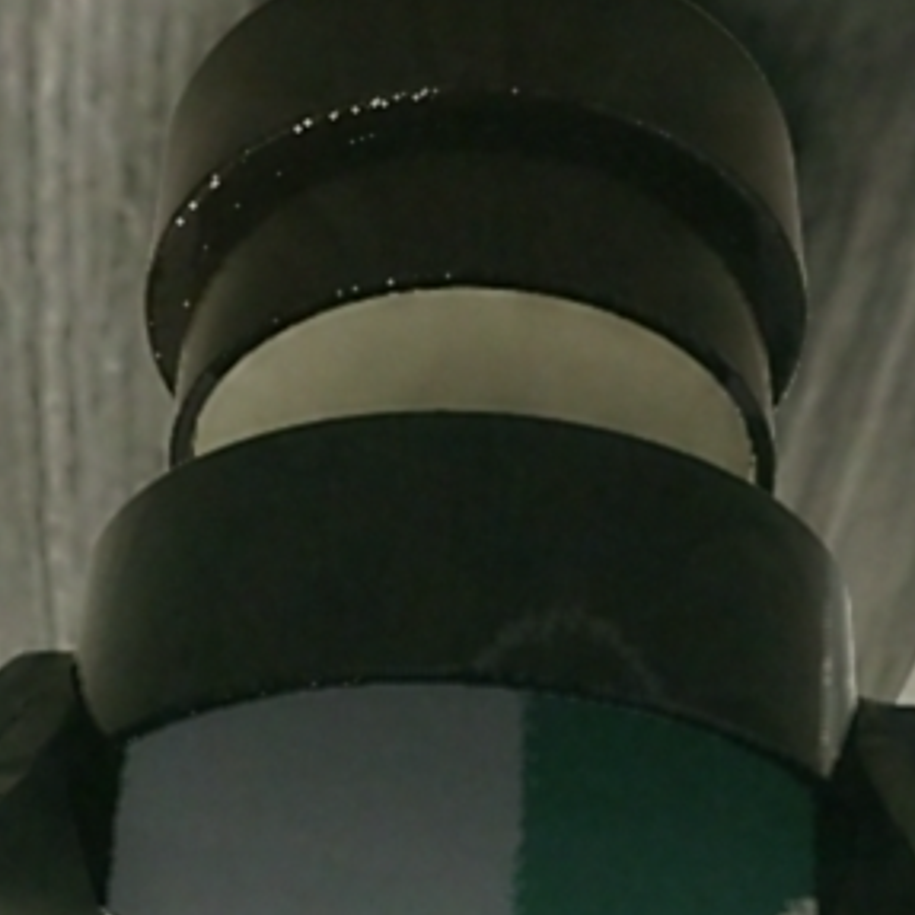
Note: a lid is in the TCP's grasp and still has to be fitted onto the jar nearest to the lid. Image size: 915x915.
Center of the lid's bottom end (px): (465, 621)
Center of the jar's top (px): (471, 484)
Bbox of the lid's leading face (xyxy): [86, 407, 850, 787]
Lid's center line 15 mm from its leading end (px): (454, 857)
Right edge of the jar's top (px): (778, 492)
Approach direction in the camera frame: [0.03, -0.74, 0.67]
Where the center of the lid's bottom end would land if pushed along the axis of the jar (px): (470, 414)
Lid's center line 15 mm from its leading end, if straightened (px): (460, 842)
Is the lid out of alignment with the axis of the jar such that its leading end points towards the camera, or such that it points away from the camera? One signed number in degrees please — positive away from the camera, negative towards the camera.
-7
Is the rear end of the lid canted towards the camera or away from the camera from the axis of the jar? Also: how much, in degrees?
Away, 7°
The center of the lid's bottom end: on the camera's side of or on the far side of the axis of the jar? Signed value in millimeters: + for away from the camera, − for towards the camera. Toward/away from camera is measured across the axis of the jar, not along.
-7.0
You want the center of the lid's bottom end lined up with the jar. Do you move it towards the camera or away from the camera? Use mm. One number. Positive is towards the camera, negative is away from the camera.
-7.0
